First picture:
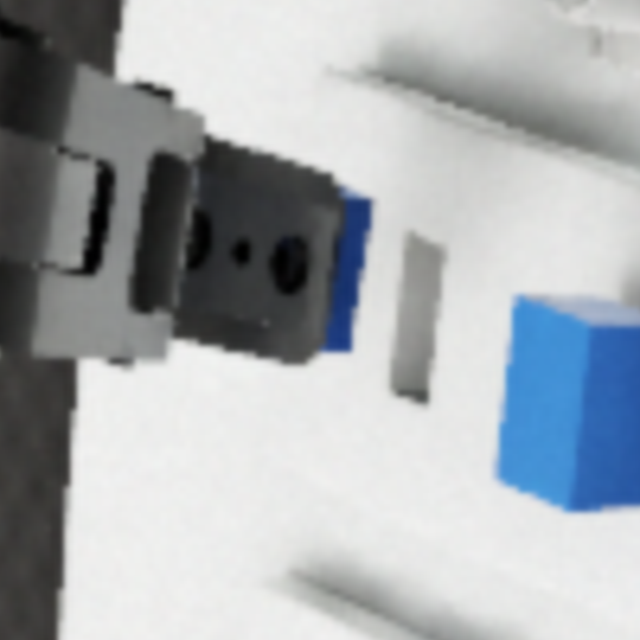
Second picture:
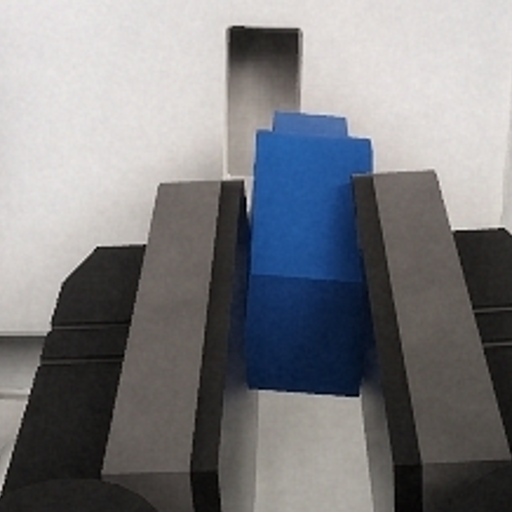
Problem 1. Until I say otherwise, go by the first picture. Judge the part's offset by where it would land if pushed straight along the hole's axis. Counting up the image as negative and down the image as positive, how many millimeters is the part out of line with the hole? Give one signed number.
-5.7 mm

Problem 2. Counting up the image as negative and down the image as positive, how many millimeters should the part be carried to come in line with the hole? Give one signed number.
+5.7 mm

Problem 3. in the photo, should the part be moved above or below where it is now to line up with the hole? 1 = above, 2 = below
2

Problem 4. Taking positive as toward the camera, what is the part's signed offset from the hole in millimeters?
-2.6 mm

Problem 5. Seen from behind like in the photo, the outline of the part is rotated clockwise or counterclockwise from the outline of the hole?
clockwise

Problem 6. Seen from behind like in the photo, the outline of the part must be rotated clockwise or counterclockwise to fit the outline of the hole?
counterclockwise
